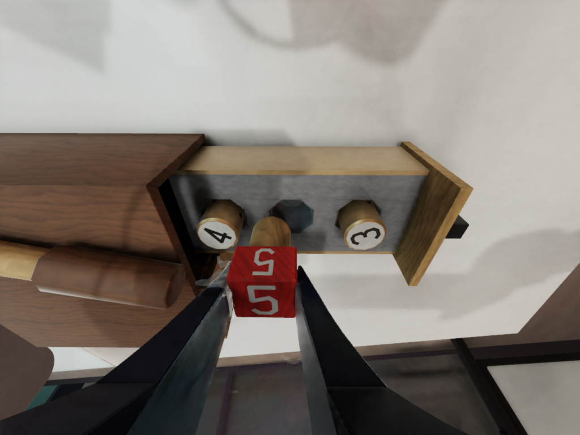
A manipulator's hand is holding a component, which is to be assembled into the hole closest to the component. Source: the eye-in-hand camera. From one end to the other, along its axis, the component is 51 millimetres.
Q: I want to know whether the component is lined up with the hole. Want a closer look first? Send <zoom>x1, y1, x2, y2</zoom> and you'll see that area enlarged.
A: <zoom>210, 150, 360, 300</zoom>
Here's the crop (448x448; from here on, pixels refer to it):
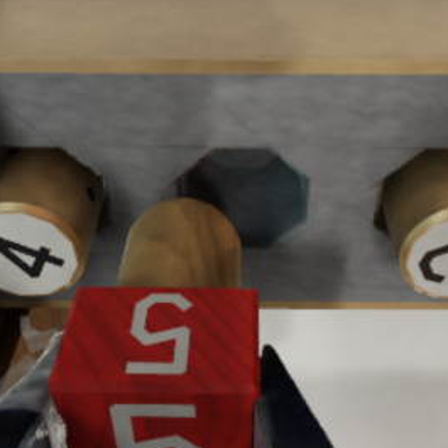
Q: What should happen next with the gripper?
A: Move the component 12.1 mm right and 4.5 mm towards the camera. Then push it straight in.
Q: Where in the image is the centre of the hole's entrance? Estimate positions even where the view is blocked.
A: (242, 202)
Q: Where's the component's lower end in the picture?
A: (185, 236)
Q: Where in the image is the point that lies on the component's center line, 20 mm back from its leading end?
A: (177, 303)
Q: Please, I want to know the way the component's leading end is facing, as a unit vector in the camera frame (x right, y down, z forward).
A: [0.01, -0.59, 0.80]
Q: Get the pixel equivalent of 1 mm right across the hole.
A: 4.5
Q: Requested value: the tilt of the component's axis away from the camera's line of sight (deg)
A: 40
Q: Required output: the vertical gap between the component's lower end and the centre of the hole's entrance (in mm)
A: 7.4
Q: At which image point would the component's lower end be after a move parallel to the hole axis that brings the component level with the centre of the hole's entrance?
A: (187, 215)
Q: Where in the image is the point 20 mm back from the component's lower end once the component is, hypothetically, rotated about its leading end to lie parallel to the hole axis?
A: (178, 304)
